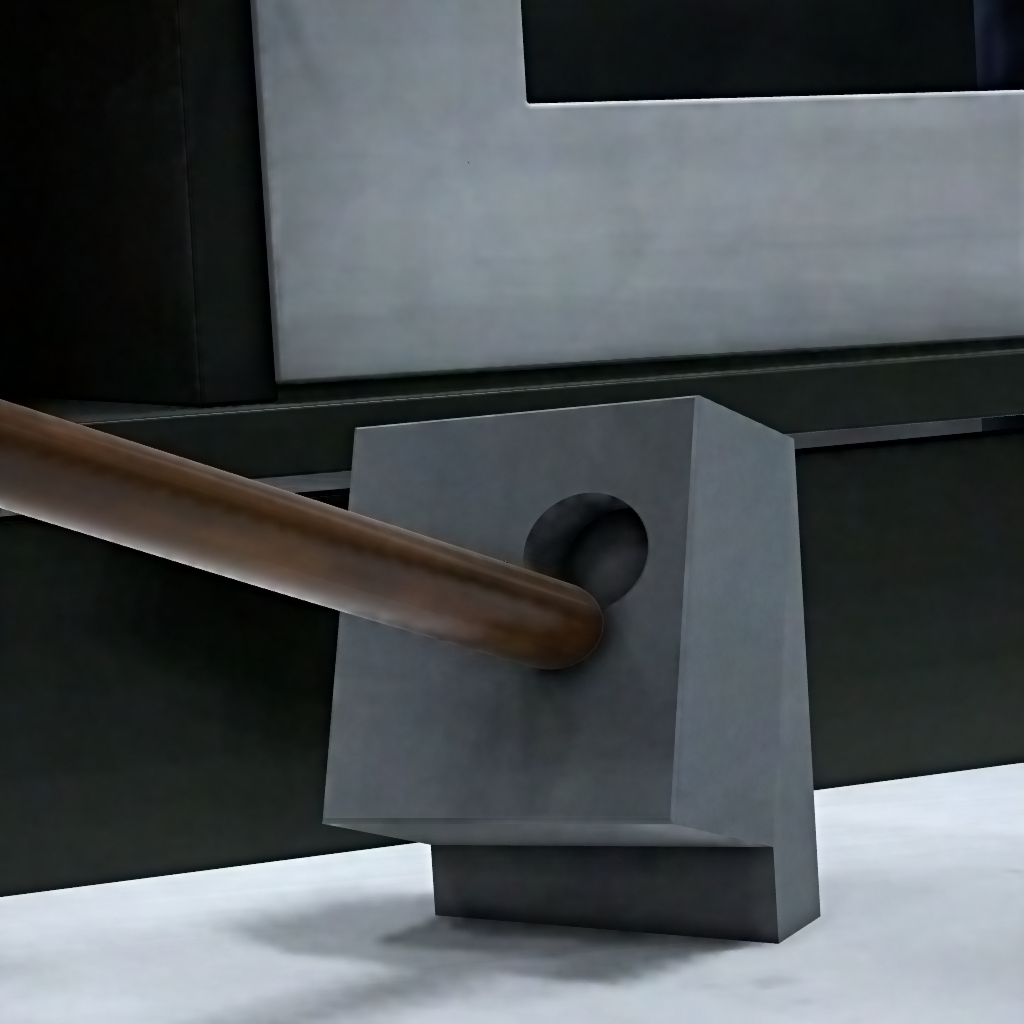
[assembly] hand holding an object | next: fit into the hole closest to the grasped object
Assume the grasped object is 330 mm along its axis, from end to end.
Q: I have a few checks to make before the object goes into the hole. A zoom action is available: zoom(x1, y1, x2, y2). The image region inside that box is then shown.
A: zoom(350, 450, 790, 890)
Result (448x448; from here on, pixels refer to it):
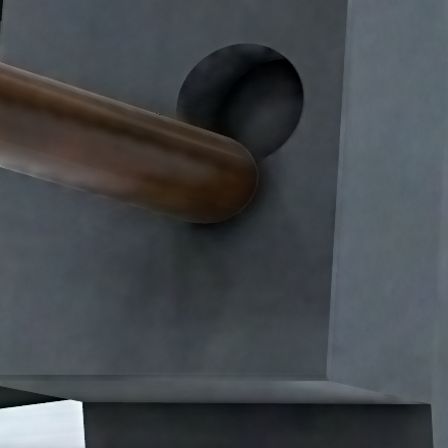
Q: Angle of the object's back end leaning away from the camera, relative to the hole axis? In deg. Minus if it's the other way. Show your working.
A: If it were straight, the object would be seen about 35° from end-on
It's seen about 34° from end-on
Its back end leans 35 - 34 = 1° closer to the camera, so its leading end points farther from the camera
=> -1
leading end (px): (215,181)
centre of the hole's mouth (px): (239,104)
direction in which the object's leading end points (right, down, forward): [0.55, 0.20, 0.81]
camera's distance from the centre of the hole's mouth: 42.0 cm
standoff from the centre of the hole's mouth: 1.4 mm
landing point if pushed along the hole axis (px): (221,183)
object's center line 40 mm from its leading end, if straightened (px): (45,128)
